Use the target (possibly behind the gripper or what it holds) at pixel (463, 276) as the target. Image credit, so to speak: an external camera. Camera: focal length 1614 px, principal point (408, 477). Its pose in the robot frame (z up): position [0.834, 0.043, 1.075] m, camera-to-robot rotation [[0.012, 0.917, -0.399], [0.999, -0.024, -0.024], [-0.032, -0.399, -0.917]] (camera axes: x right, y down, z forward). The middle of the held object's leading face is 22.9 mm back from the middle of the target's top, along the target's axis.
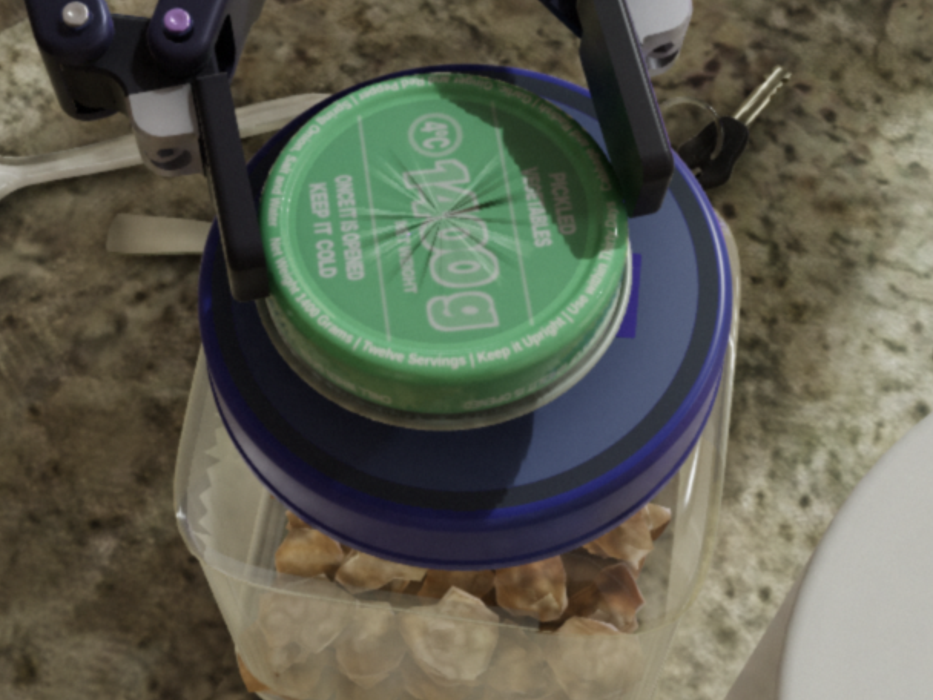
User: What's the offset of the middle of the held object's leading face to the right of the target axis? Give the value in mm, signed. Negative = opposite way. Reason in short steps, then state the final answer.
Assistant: Lower end at (441, 263), target at (463, 276)
Gap along the axis ≈ 22.9 mm
Pushed straight on, it lands at (442, 320)
Its miss has a component of 21.2 px left
Scale that way ≈ 4.74 px/mm
Offset = 21.2 / 4.74 = 4.5 mm
Answer: -4.5
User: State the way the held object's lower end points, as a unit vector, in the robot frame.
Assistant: [0.04, -0.02, -1.00]
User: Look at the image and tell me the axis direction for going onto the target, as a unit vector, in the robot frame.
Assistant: [0.00, 0.00, -1.00]
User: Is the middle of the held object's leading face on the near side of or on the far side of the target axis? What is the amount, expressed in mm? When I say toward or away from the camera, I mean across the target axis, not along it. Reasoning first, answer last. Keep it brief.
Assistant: Lower end at (441, 263), target at (463, 276)
Gap along the axis ≈ 22.9 mm
Pushed straight on, it lands at (442, 320)
Its miss has a component of 43.3 px to the near side
Scale that way ≈ 4.14 px/mm
Offset = 43.3 / 4.14 = 10.5 mm
Answer: 10.5 mm to the near side
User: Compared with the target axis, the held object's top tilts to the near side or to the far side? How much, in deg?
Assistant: 2° to the far side
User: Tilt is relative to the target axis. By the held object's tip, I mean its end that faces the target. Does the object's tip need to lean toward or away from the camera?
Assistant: It needs to lean away from the camera.
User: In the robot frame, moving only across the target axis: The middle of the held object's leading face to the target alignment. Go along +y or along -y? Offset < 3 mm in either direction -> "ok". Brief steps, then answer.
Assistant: Move right ≈ 4.5 mm, along [0.01, 1.00, 0.00]
Move to the far side ≈ 10.5 mm, along [-1.00, 0.01, 0.00]
y: 4.5 × 1.0 + 10.5 × 0.01 = 4.6 mm
Answer: +y
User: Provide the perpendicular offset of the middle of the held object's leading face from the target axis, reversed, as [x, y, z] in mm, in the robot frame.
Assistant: [-10.4, 4.6, 0.0]
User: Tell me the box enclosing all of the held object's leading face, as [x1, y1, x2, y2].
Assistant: [252, 111, 631, 432]
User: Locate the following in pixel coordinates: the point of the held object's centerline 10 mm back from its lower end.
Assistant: (441, 234)
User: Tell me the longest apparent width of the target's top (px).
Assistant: 531
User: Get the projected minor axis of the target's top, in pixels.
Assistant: 460
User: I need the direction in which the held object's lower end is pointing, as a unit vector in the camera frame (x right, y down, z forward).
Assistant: [0.01, 0.43, 0.90]
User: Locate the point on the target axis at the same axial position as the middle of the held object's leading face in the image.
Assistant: (463, 217)
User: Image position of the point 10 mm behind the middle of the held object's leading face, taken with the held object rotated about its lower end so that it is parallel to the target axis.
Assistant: (440, 236)
